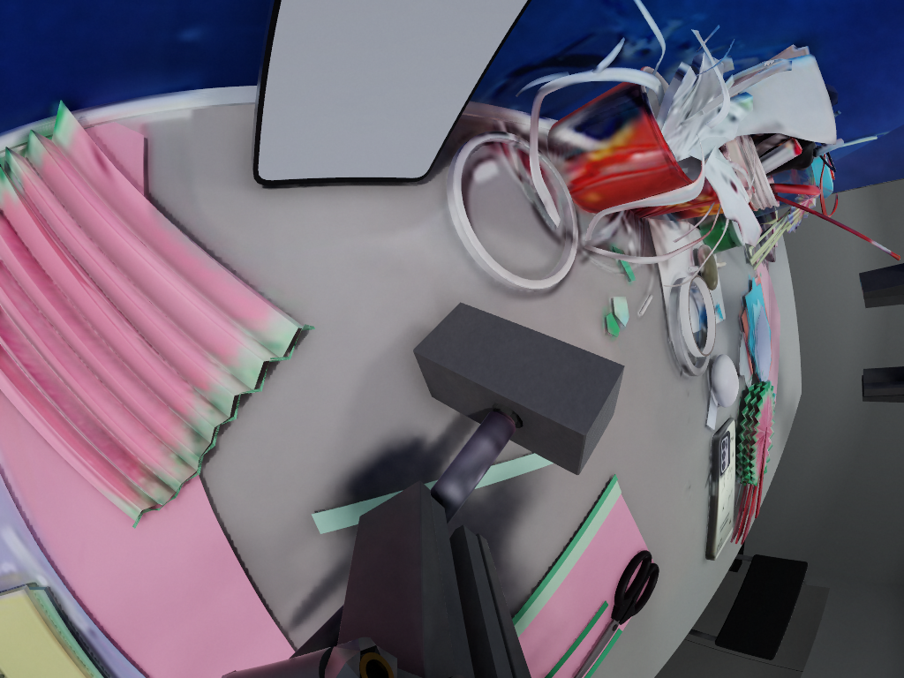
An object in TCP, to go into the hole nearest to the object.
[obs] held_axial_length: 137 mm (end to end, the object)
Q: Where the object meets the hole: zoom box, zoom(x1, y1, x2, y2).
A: zoom(420, 400, 550, 530)
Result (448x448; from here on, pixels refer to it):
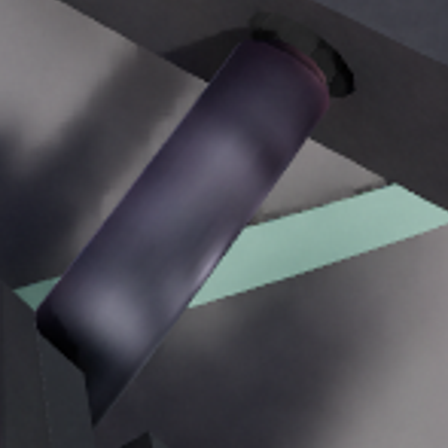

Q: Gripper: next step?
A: It's lined up and straight, so guide it straight in.

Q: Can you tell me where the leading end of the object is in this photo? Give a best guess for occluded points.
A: (293,63)

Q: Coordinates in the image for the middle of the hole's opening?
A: (301,55)

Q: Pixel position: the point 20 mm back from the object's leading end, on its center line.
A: (177,219)

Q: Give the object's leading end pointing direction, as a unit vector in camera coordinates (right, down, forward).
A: [0.60, -0.65, 0.47]

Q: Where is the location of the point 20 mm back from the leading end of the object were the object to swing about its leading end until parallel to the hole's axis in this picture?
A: (173,217)

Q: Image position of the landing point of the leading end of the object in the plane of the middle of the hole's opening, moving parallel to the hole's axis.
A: (299,55)

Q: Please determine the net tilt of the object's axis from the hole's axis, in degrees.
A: 1
